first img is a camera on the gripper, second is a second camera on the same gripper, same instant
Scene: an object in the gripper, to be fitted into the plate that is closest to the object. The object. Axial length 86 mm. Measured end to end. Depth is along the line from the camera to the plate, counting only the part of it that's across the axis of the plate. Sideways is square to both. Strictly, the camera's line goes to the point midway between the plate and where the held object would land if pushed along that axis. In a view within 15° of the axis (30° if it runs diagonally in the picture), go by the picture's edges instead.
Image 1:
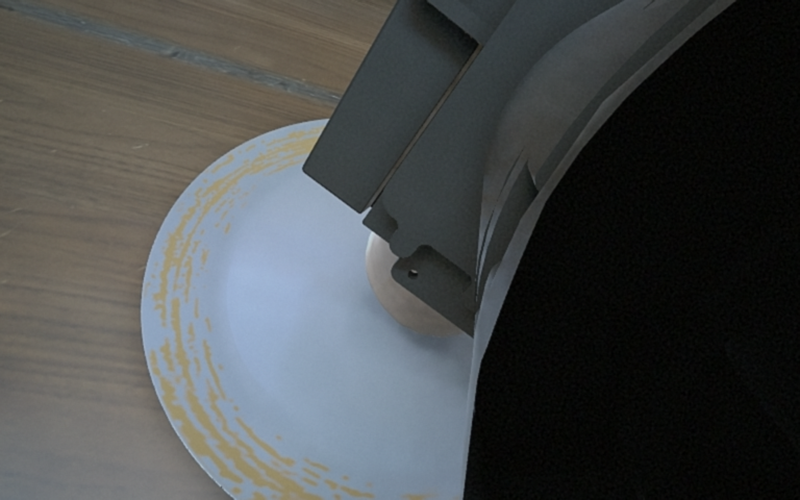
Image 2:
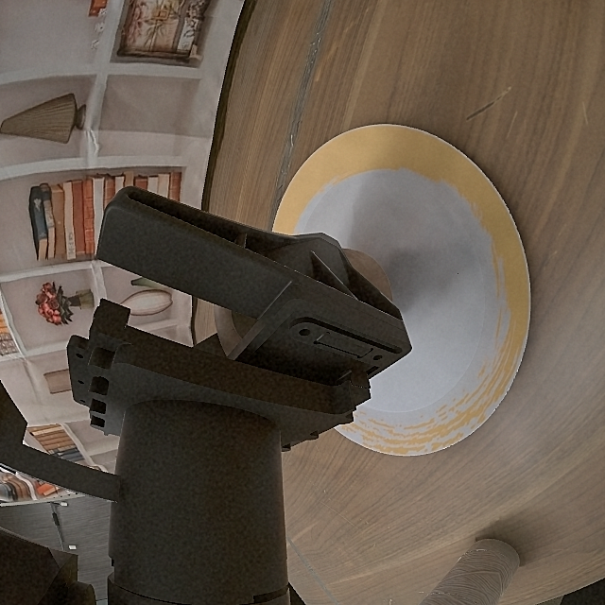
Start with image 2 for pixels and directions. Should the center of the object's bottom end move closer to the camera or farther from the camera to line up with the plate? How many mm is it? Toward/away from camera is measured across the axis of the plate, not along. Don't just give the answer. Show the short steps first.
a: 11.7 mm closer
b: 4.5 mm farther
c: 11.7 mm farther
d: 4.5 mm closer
Image 2: leading end at (347, 301), plate at (354, 297)
Image 1: leading end at (429, 269), plate at (409, 269)
Let g be the gap along the axis, d the offset away from image 2's camera, and s the offset downward in image 2
s ≈ 2.0 mm
In image 2 it looks 5.0 mm out along the axis: 0.7 g + 0.71 d = 5.0
In image 1 it looks 9.0 mm across the axis (right is positive): -0.86 d - 0.51 s = 9.0
Solving: g = 19.0 mm, d = -11.7 mm
Answer: c
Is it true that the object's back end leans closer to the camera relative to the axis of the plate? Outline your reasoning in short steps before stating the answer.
If it were straight, the object would be seen about 46° from end-on
It's seen about 35° from end-on
Its back end leans 46 - 35 = 11° closer to the camera, so its leading end points farther from the camera
Answer: yes
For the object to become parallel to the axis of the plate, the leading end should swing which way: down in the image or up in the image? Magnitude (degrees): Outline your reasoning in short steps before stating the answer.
Leading end at (347, 301)
10 mm back along its center line: (339, 302)
If it were straight, that would be at (337, 303)
The difference has a component of 0.6 px up in the image
At about 1.49 px/mm, that's 0.6 / 1.49 = 0.4 mm
Its back end leans asin(0.4 / 10) = 2° that way, so its leading end points down in the image
Answer: 2° up
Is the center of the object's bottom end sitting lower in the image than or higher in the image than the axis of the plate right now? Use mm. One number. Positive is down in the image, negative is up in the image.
2.0
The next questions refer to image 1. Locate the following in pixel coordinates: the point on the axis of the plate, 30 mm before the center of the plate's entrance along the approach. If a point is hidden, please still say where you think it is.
(426, 239)
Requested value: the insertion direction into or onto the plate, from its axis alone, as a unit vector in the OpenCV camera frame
[-0.26, 0.56, 0.79]
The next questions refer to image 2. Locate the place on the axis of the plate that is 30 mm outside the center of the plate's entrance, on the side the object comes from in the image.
(324, 302)
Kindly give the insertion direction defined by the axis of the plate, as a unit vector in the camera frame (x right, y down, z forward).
[0.80, -0.13, 0.58]
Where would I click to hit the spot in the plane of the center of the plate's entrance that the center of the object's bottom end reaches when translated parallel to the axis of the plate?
(365, 297)
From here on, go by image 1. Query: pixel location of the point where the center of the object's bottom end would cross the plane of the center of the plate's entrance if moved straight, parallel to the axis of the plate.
(418, 287)
